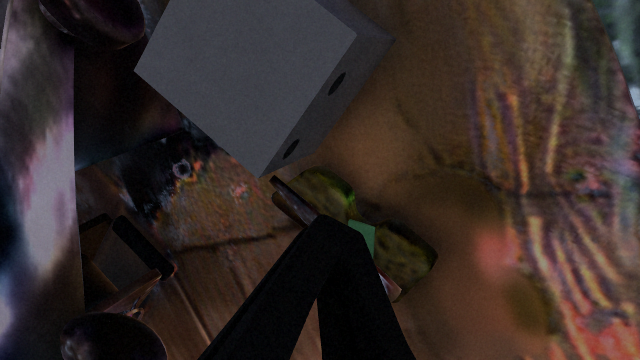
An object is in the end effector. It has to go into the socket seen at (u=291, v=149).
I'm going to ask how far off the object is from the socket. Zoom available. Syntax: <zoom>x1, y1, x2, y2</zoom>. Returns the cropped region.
<zoom>220, 130, 330, 240</zoom>
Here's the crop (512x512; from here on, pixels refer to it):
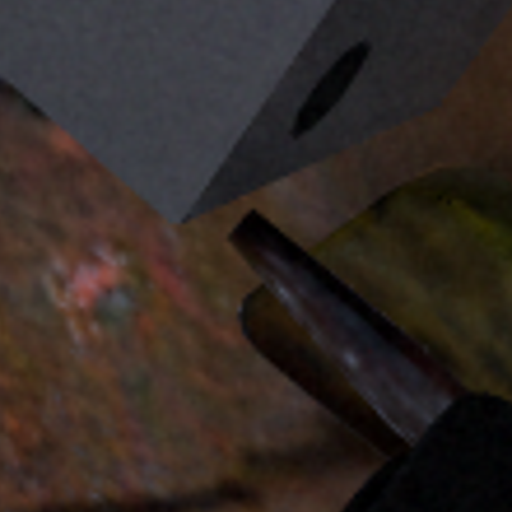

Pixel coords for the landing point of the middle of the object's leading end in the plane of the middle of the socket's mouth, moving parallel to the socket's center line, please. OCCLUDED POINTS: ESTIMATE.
[225, 211]

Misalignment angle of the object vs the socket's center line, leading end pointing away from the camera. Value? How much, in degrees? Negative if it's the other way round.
-11

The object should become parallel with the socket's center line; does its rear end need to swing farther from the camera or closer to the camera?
closer

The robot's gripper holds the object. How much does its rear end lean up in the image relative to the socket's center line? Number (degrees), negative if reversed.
-3

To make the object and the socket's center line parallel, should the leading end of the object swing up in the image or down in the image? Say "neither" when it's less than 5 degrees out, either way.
neither

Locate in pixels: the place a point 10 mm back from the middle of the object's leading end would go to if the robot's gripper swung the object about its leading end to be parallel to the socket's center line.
[363, 331]

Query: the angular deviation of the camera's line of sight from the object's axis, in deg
88

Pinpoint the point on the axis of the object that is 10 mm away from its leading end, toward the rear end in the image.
[359, 338]

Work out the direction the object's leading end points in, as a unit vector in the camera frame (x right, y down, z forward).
[-0.72, -0.69, -0.04]

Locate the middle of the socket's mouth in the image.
[330, 89]

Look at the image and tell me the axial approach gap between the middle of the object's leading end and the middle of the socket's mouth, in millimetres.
1.0

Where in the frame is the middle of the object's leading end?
[237, 222]
